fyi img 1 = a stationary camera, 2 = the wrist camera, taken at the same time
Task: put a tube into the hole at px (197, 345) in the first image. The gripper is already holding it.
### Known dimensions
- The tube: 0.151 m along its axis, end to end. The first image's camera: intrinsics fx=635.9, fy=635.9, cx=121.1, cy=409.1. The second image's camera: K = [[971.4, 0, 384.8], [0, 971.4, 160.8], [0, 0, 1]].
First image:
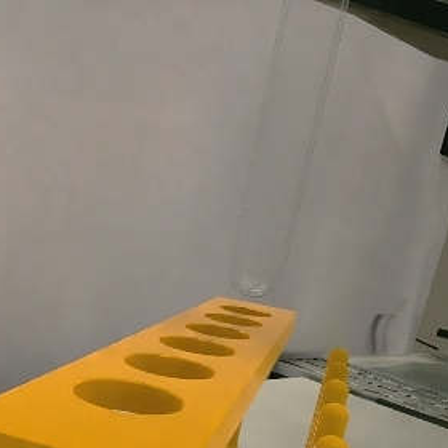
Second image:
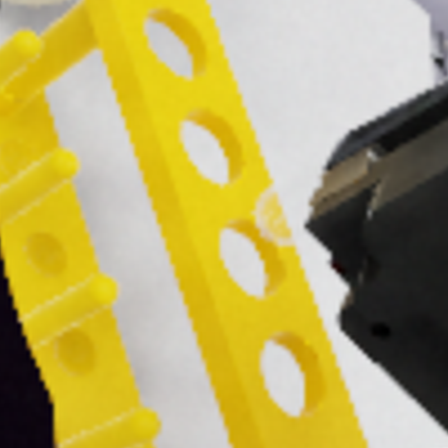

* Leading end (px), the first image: (249, 297)
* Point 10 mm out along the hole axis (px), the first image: (204, 311)
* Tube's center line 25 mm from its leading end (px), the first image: (271, 202)
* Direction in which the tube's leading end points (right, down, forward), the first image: [-0.16, 0.93, 0.33]
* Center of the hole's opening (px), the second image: (253, 256)
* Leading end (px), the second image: (264, 226)
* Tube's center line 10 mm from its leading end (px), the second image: (293, 209)
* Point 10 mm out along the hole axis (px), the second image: (280, 242)
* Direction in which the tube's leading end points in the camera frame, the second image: [-0.74, 0.44, 0.51]
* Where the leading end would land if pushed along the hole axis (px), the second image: (218, 252)
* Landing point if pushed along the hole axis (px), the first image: (237, 355)
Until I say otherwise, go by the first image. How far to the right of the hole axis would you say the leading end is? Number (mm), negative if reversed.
11.6
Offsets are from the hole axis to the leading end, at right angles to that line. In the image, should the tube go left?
Yes
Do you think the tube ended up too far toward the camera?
Yes
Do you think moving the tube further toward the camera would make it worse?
Yes
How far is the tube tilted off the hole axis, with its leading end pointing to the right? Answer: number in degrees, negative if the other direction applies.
-1
